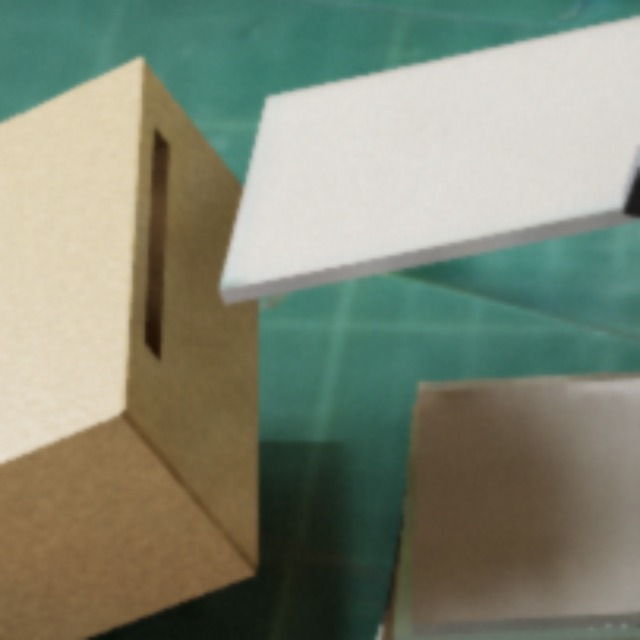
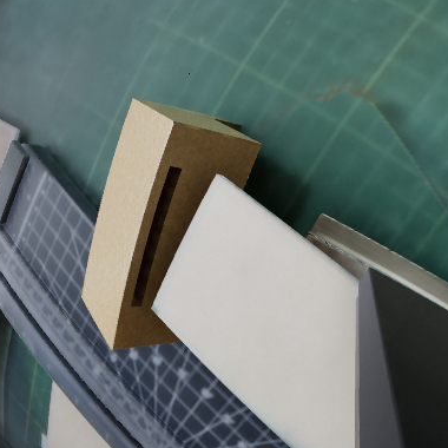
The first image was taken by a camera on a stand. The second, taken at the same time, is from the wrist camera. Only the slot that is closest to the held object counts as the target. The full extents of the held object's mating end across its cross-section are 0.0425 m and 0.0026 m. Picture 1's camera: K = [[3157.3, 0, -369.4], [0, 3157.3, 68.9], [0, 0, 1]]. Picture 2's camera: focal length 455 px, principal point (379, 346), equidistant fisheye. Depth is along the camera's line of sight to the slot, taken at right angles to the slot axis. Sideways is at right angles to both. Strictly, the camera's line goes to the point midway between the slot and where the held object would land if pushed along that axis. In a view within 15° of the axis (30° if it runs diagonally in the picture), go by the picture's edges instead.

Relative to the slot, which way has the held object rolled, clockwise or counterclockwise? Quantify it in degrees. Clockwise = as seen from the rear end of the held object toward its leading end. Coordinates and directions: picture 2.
5.7° clockwise
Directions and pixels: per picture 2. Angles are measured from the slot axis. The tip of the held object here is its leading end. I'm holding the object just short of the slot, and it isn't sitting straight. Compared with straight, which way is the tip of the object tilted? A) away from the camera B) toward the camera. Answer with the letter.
B
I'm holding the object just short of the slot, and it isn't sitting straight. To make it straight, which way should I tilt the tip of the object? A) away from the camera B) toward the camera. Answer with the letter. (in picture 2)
A
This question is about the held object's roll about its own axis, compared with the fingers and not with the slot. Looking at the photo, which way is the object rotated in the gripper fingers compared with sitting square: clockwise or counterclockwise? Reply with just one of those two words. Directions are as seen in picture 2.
clockwise
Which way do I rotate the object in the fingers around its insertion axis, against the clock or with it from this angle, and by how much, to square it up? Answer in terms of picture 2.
Against the clock, 3.9°
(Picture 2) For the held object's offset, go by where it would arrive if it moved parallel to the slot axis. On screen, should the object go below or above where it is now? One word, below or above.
below
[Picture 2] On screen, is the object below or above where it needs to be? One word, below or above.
above
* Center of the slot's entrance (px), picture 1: (156, 239)
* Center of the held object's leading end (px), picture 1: (242, 197)
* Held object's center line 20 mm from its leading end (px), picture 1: (390, 166)
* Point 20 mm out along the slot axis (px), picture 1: (291, 179)
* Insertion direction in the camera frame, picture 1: [-0.78, 0.41, 0.47]
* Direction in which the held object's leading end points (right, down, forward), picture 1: [-0.86, 0.22, 0.46]
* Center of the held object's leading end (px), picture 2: (181, 243)
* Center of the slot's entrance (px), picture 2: (152, 240)
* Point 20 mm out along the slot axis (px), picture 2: (183, 274)
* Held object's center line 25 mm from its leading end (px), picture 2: (240, 297)
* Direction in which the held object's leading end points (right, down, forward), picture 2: [-0.76, -0.62, 0.20]
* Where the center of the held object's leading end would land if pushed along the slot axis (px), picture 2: (164, 226)
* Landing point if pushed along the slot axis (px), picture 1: (168, 230)
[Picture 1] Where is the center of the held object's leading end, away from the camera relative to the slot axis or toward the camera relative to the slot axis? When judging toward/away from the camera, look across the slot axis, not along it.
Away
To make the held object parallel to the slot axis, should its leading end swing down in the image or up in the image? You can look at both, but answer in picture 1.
Down
